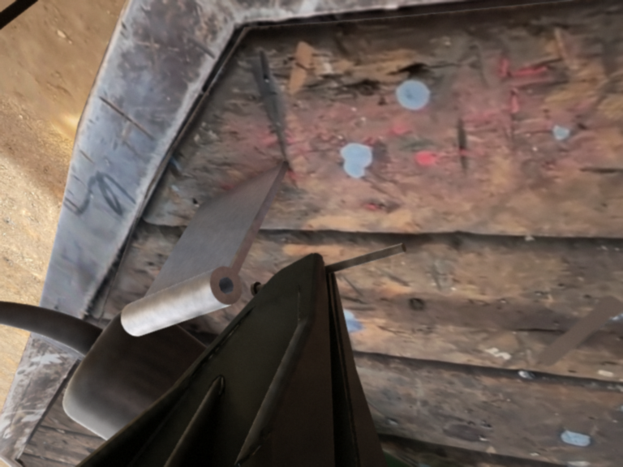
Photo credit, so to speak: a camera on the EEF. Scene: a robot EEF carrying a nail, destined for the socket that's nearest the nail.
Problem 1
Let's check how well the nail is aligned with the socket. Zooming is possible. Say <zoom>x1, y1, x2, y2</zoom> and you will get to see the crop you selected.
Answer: <zoom>110, 220, 320, 430</zoom>
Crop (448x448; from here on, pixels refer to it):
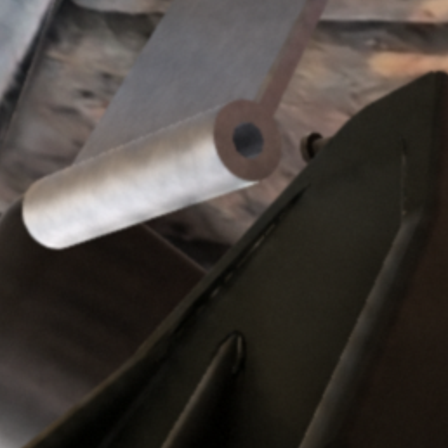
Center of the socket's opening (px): (248, 140)
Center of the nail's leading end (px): (310, 150)
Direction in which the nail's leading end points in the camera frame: [-0.80, 0.26, 0.53]
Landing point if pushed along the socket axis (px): (227, 179)

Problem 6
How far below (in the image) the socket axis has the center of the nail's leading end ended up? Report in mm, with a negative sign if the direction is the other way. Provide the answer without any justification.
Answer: +3.7

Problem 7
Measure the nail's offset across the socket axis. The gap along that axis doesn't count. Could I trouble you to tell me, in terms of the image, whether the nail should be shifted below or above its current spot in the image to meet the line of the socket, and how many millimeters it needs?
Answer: Above, 3.7 mm

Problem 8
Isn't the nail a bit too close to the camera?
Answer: Yes

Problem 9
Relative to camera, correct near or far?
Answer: Far

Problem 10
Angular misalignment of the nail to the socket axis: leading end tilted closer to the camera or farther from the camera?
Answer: Closer
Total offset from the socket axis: 6.3 mm
